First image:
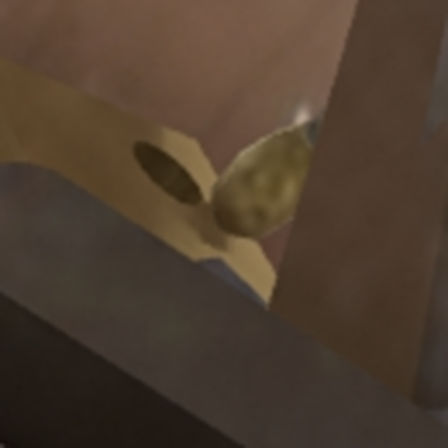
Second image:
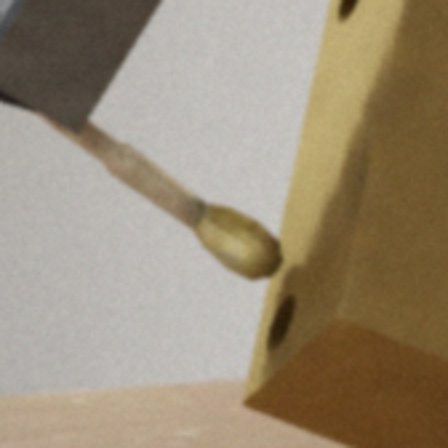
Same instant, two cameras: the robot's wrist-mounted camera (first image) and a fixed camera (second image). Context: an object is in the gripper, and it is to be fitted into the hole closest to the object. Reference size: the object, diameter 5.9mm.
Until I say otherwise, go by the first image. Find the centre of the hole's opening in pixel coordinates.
(168, 173)
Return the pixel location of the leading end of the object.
(229, 226)
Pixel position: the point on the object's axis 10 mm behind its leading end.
(308, 133)
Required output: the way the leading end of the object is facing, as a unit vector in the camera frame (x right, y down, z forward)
[-0.60, 0.71, 0.35]
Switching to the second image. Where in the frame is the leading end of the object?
(275, 268)
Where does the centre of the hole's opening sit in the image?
(280, 323)
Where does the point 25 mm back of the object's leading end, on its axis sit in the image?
(93, 138)
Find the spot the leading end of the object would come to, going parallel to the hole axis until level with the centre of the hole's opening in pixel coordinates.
(287, 273)
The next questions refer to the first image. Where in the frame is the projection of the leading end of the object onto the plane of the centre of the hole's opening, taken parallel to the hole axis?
(216, 240)
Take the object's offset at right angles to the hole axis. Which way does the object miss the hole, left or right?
right
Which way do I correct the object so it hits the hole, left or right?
left
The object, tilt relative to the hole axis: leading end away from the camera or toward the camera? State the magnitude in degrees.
away, 14°
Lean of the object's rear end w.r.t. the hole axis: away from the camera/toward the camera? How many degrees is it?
toward, 14°
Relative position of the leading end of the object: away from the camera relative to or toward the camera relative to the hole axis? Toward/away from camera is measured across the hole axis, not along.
toward
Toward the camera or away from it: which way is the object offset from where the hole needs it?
Toward
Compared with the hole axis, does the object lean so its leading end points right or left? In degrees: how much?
right, 2°
